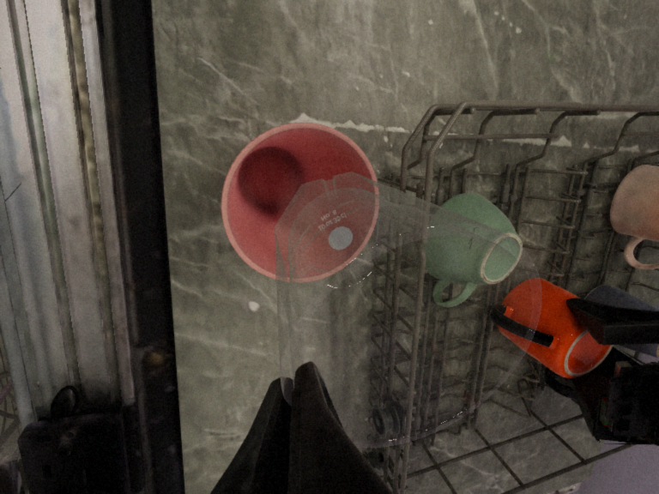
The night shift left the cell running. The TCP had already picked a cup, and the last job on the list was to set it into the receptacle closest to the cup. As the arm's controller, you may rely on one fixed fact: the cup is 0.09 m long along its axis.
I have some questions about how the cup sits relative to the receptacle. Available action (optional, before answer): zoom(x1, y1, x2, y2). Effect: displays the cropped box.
zoom(130, 40, 490, 400)
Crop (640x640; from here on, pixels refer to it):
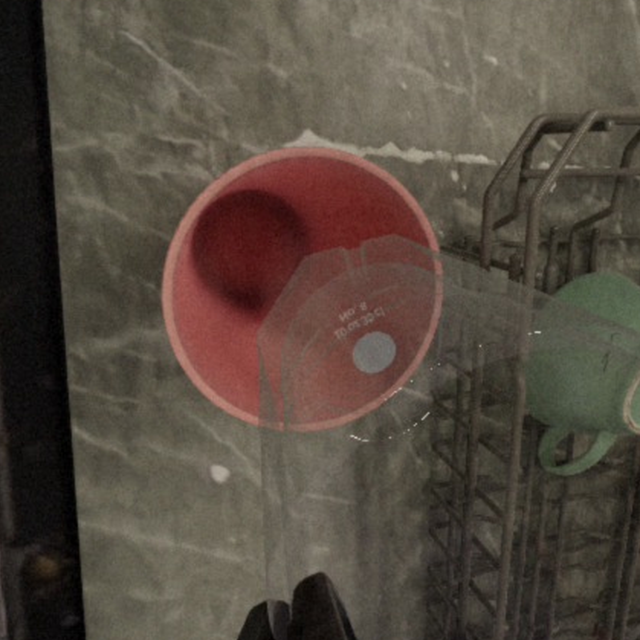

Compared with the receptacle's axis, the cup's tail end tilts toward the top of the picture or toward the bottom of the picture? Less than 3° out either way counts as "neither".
Down

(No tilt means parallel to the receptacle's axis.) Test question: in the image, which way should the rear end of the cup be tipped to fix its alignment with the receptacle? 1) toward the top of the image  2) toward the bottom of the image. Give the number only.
1

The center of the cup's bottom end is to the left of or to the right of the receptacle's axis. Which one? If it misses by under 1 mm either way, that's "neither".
Right

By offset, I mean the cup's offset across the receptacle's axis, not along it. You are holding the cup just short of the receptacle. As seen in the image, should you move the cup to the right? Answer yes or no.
No

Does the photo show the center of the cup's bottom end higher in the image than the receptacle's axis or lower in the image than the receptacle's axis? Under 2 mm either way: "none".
Lower

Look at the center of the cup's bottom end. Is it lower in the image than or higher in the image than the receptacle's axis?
Lower

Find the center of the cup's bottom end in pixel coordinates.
x=368, y=343

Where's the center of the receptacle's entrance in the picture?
x=312, y=299

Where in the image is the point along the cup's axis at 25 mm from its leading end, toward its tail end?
x=395, y=382

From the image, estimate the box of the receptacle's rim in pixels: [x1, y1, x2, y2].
[172, 157, 435, 424]

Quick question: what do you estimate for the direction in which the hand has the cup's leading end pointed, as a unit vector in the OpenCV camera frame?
[-0.26, -0.43, 0.86]

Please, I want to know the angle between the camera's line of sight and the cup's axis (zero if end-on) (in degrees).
29

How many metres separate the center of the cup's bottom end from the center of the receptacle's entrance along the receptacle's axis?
0.0153 m

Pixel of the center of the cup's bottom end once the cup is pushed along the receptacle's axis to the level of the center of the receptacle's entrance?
x=352, y=331

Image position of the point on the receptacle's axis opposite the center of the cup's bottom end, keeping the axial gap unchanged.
x=326, y=310
